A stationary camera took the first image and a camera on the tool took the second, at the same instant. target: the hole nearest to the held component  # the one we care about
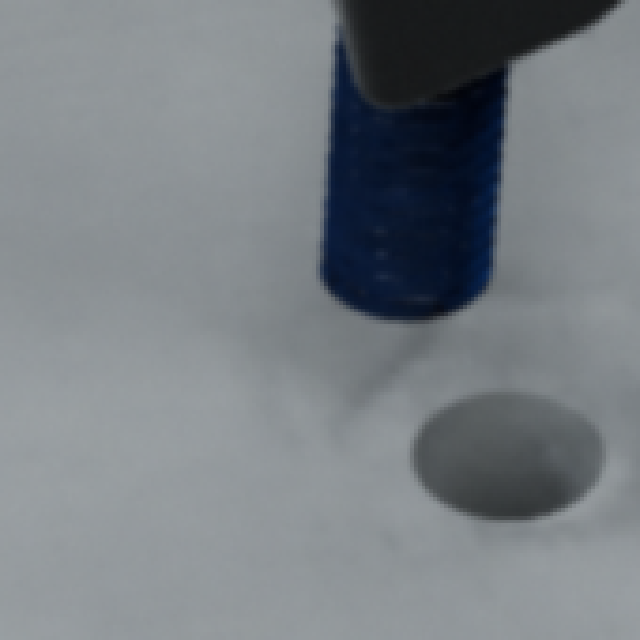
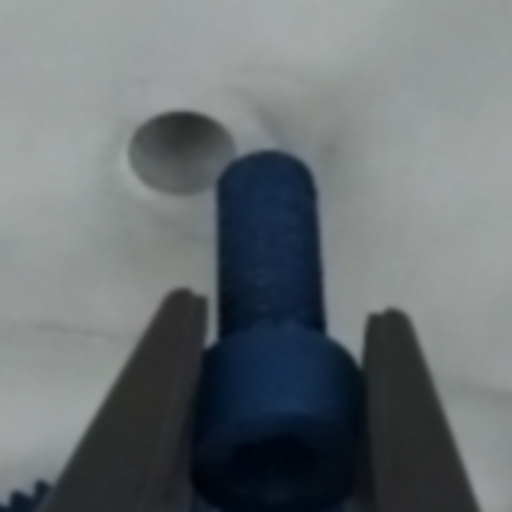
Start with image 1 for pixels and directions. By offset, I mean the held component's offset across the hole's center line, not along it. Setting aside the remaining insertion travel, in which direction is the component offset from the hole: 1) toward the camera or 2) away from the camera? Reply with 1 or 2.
2
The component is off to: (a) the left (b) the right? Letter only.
a
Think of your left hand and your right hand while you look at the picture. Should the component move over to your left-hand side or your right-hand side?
It should move over to the right-hand side.
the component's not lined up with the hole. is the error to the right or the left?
to the left
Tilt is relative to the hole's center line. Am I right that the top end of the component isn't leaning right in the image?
No
